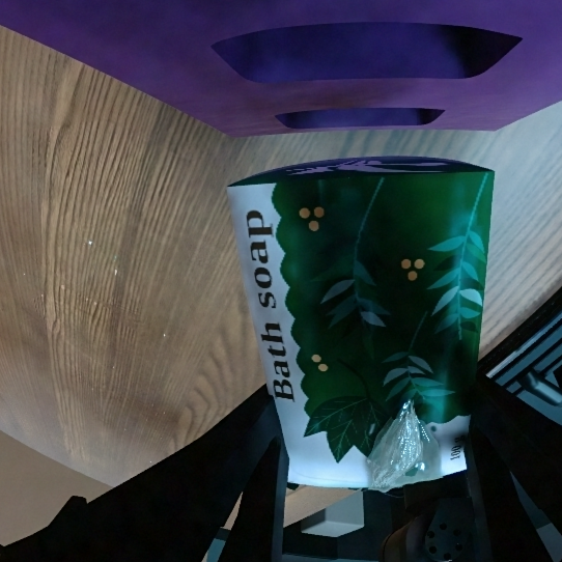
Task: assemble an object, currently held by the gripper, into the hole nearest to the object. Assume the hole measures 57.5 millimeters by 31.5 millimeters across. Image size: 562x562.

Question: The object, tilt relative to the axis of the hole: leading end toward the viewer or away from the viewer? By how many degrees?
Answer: 10° toward
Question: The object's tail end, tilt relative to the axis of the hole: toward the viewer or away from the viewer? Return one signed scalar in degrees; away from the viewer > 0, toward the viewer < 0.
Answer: 10
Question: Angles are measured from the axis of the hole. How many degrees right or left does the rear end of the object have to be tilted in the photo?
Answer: 2° left.
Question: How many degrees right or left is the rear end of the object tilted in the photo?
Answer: 2° right.
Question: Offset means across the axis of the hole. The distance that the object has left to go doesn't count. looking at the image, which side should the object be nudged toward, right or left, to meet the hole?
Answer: right
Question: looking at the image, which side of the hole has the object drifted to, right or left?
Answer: left
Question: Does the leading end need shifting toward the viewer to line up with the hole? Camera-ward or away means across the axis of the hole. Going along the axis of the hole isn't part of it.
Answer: Yes
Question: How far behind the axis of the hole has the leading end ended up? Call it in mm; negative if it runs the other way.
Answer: 6.2
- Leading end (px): (356, 157)
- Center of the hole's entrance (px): (365, 55)
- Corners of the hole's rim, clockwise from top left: (202, 37), (529, 33), (476, 81), (247, 86)
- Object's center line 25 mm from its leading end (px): (363, 268)
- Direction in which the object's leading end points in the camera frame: [-0.07, -0.95, -0.30]
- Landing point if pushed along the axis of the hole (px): (353, 65)
